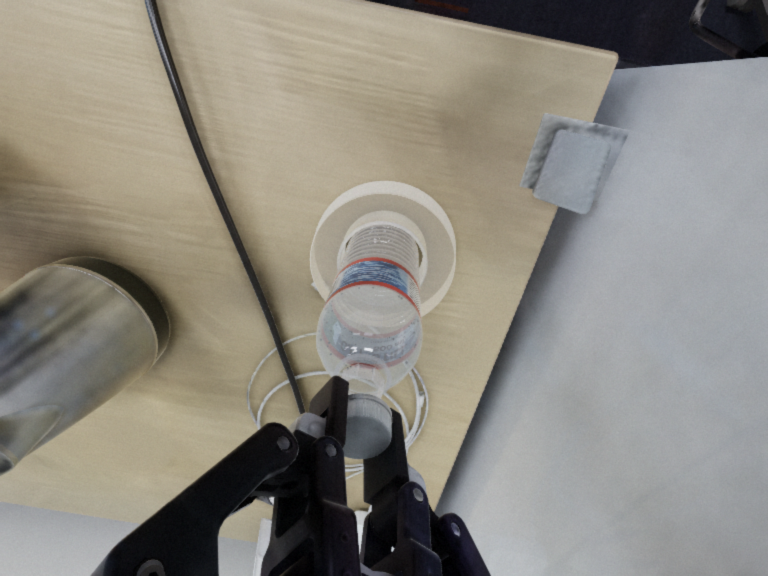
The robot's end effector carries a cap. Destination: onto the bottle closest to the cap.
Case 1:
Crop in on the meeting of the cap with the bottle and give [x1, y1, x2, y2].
[290, 330, 420, 460]
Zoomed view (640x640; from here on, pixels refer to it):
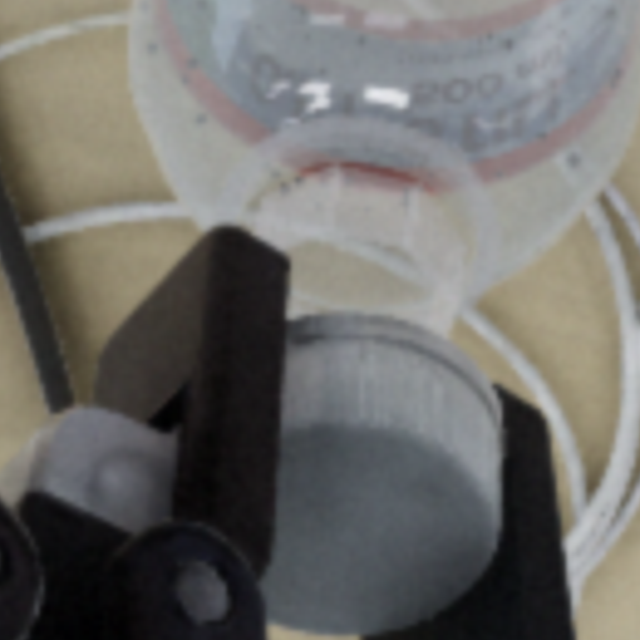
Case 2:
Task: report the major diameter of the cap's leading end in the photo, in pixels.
312 px
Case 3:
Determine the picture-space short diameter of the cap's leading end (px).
224 px
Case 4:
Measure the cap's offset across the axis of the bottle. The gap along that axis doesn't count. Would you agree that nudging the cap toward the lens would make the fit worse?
Yes
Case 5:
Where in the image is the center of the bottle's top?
(345, 309)
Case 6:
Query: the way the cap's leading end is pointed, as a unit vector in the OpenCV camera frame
[-0.03, -0.47, 0.88]
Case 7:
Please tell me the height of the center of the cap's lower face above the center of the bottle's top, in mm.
18.3 mm
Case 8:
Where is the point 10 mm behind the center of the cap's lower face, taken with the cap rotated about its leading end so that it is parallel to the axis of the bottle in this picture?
(332, 516)
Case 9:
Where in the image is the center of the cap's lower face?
(346, 427)
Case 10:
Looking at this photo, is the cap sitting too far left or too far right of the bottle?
It's sitting too far right.
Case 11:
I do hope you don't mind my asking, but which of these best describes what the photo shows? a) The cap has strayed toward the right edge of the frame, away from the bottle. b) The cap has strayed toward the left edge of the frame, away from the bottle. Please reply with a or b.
a
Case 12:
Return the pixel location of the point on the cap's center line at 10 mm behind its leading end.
(342, 516)
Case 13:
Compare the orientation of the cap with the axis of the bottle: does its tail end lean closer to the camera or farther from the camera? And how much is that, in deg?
closer, 1°
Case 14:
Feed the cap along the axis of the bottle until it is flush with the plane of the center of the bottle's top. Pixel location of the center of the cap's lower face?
(367, 286)
